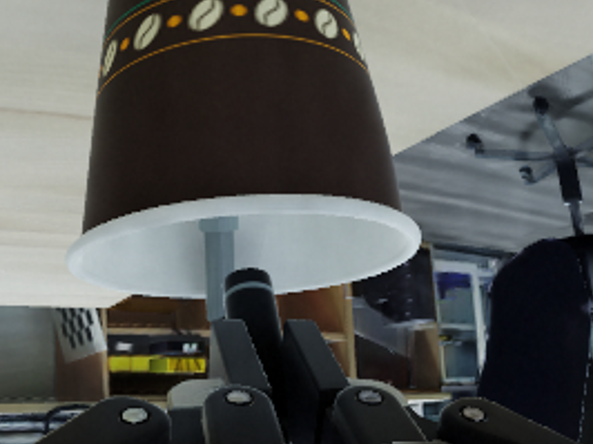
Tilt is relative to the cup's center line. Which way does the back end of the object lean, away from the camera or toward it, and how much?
Toward the camera, 24 degrees.
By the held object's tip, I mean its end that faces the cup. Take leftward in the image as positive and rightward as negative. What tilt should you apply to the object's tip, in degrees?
-4°
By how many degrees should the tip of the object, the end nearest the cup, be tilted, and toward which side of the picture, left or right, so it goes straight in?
4° to the right
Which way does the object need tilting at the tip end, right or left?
Right
